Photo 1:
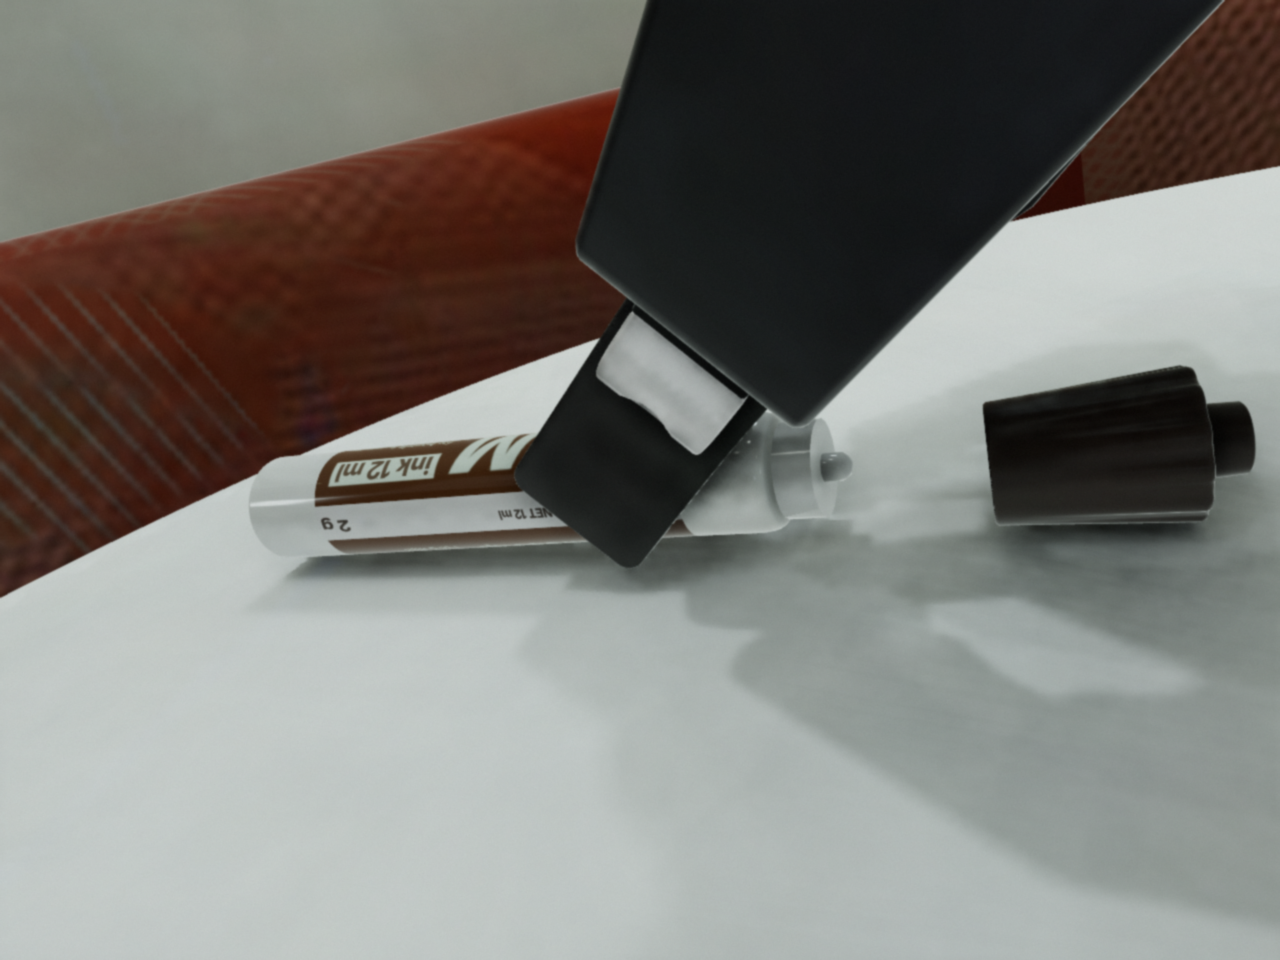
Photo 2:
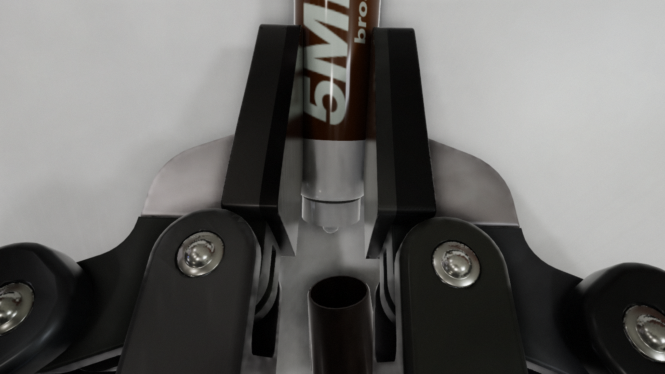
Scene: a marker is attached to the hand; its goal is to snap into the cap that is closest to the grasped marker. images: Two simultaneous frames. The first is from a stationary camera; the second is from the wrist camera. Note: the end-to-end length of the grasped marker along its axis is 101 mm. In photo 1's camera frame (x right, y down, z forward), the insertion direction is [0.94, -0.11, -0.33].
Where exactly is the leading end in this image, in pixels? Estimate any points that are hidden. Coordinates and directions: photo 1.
(853, 465)

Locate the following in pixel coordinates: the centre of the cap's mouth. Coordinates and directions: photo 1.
(989, 464)

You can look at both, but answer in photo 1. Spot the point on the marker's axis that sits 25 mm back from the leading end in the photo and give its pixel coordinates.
(680, 478)

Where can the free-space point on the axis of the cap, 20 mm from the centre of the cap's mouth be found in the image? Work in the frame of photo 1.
(832, 480)

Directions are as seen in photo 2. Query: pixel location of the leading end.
(330, 232)

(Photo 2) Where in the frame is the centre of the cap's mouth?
(338, 290)

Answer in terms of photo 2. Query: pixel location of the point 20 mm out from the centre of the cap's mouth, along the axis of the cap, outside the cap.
(331, 217)

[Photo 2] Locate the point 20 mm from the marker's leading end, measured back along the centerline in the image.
(332, 148)

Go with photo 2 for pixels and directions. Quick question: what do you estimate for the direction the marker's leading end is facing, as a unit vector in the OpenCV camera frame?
[-0.03, 0.97, 0.24]

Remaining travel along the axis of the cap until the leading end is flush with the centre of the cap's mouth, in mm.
17 mm

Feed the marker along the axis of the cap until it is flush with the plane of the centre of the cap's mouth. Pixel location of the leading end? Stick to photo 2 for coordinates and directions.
(336, 295)

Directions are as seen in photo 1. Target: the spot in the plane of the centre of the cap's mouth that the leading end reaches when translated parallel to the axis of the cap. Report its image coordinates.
(987, 450)

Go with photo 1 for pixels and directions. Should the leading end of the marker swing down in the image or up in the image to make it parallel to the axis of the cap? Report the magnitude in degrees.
2° up

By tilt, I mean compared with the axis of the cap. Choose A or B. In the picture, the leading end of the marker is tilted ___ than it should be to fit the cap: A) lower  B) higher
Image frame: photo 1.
A

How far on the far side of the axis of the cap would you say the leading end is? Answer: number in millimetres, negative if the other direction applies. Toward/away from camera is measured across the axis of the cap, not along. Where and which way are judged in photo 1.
-1

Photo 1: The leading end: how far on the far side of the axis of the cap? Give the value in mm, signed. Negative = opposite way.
-1

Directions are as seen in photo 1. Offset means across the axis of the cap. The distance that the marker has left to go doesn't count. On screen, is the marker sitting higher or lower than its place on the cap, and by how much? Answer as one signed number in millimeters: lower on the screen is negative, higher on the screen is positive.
+2 mm

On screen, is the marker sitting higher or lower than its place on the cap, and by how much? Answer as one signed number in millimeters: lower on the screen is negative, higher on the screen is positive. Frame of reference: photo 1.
+2 mm

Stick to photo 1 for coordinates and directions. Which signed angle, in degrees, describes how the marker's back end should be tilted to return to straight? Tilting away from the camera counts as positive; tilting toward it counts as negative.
-6°

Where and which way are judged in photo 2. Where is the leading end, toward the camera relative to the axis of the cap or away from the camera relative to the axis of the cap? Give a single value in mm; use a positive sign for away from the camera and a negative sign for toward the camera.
-2
